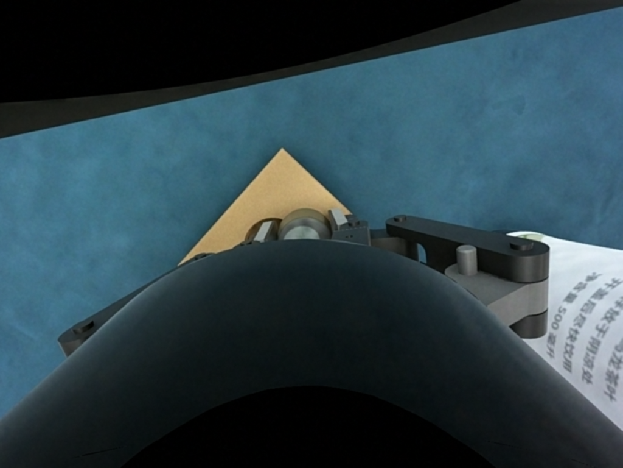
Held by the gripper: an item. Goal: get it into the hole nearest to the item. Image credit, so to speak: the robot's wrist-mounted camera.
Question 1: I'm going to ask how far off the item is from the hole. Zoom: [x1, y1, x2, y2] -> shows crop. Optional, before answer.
[250, 130, 490, 370]
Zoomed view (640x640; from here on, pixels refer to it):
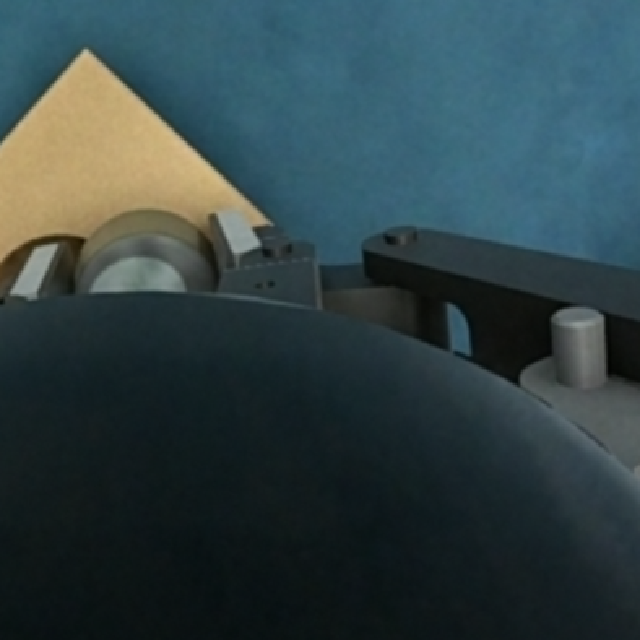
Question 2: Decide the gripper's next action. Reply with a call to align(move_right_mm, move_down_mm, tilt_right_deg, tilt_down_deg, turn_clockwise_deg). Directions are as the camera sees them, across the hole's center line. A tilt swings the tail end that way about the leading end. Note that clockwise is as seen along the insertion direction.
align(-19.1, 8.3, -1, -9, 0)
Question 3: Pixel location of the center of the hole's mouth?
x=62, y=313
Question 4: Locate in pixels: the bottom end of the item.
x=148, y=278
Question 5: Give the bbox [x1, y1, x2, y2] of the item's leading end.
[76, 208, 220, 345]
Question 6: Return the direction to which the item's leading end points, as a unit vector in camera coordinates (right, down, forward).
[-0.03, -0.30, 0.95]
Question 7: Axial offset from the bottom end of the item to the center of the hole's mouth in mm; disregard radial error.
Hard to tell when looking along the axis: probably 2 to 21 mm. A look from the side would settle it.
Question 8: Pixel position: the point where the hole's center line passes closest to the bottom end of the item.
x=59, y=317
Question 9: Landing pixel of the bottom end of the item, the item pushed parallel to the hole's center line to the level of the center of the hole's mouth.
x=148, y=275
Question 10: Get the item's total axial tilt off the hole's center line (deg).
9°
